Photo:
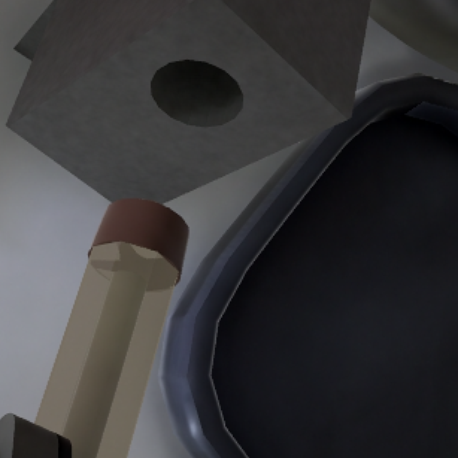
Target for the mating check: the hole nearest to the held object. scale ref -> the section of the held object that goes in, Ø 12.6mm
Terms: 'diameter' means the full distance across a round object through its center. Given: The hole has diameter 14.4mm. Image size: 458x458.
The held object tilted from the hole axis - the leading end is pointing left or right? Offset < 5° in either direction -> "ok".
ok
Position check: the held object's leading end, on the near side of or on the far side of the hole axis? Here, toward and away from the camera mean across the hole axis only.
near side
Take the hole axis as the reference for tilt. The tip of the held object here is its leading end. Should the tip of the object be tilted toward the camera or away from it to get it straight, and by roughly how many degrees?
Away from the camera, 2°
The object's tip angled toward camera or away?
toward
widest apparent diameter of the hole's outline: 96 px
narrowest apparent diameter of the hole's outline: 65 px
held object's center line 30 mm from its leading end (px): (89, 412)
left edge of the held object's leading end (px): (113, 201)
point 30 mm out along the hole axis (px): (150, 255)
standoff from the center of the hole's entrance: 25.0 mm
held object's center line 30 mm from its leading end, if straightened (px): (92, 410)
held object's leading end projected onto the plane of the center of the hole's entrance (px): (189, 80)
